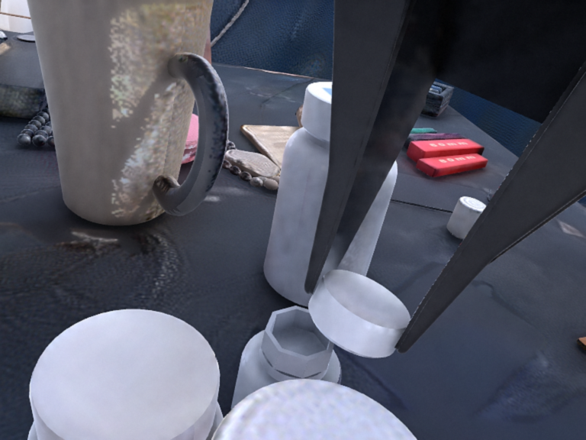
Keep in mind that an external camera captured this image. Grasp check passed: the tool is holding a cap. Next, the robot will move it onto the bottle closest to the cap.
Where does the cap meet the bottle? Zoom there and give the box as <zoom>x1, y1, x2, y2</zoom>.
<zoom>200, 200, 440, 440</zoom>
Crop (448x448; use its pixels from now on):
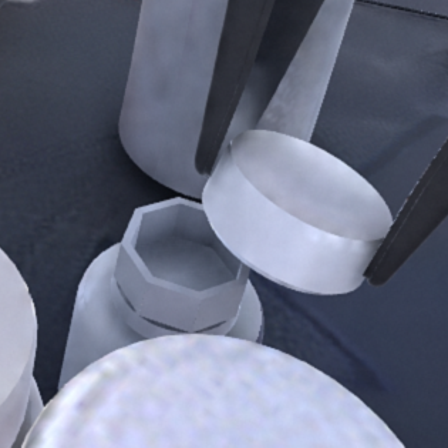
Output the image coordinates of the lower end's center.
[279, 238]
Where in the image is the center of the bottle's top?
[189, 244]
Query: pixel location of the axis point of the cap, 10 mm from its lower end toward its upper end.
[308, 185]
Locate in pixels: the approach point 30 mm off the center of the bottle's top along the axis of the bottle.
[230, 91]
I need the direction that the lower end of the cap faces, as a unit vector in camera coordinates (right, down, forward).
[-0.39, 0.86, 0.33]
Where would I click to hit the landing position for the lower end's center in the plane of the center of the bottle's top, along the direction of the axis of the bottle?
[266, 276]
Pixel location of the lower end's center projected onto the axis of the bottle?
[199, 206]
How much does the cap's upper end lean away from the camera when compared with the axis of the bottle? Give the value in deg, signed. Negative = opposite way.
12.4
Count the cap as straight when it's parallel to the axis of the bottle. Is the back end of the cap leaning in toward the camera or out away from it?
away
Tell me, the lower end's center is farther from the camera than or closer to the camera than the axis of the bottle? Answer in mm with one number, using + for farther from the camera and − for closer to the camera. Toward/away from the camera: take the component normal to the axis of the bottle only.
-1.0
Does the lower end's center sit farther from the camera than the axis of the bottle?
no
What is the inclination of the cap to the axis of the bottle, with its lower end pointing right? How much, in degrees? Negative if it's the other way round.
-9.5
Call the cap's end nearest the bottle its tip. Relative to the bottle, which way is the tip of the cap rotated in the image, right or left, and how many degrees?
Left, 9.5 degrees
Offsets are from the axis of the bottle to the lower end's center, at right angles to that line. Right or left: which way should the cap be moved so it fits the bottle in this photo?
left
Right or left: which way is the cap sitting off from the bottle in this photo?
right
